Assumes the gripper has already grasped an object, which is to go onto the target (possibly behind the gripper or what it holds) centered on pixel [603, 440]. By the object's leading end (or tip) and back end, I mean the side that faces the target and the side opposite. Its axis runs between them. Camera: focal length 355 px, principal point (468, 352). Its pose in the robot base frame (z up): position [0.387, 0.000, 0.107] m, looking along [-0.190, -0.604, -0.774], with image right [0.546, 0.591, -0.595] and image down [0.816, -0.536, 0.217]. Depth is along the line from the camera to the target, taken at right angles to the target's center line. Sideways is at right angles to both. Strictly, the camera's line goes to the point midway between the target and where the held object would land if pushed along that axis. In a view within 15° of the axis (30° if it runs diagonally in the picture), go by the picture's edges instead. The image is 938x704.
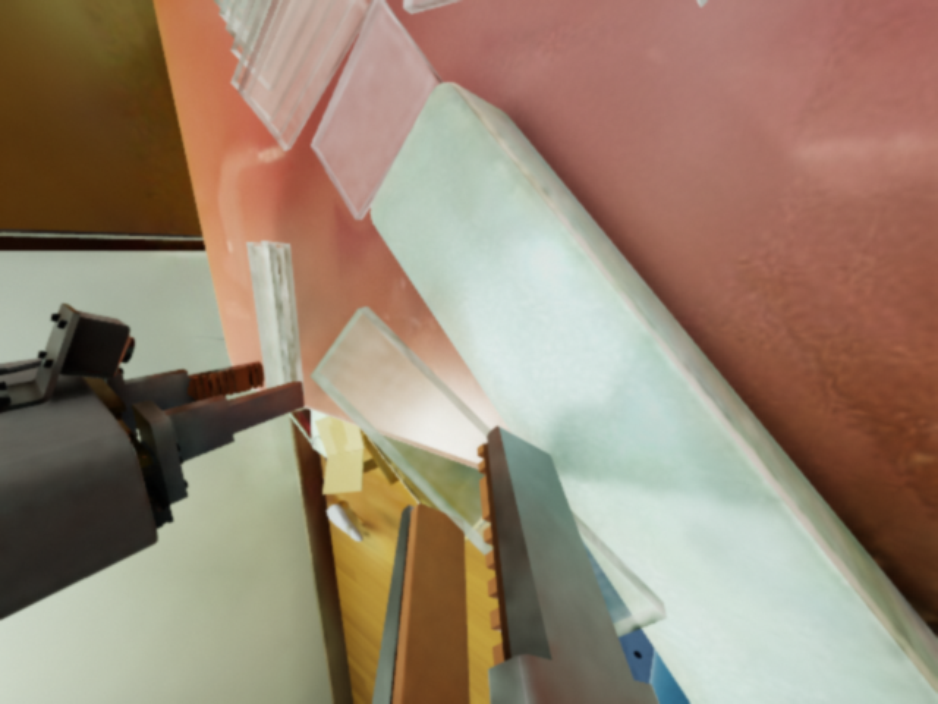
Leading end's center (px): (477, 477)
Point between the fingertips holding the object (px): (471, 486)
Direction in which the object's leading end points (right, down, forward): [0.32, -0.27, 0.91]
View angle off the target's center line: 30.6°
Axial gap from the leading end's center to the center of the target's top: 0.0161 m
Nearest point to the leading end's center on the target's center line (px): (579, 474)
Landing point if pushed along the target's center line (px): (509, 449)
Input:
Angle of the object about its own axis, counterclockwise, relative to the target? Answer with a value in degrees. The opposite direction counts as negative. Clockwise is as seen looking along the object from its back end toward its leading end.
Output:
5.6
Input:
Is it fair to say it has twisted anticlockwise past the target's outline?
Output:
Yes
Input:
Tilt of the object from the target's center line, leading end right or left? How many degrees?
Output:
15.0° left
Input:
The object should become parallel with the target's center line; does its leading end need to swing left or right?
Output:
Right
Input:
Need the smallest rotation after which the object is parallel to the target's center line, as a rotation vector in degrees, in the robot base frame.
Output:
[12, -12, 0]
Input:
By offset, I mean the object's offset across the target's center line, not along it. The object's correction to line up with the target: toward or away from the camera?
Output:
Toward
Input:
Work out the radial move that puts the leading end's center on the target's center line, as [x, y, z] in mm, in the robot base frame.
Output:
[8.7, 25.9, 0.0]
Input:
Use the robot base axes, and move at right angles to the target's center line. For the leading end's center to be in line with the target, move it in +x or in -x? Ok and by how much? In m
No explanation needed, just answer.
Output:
0.0087 m +x
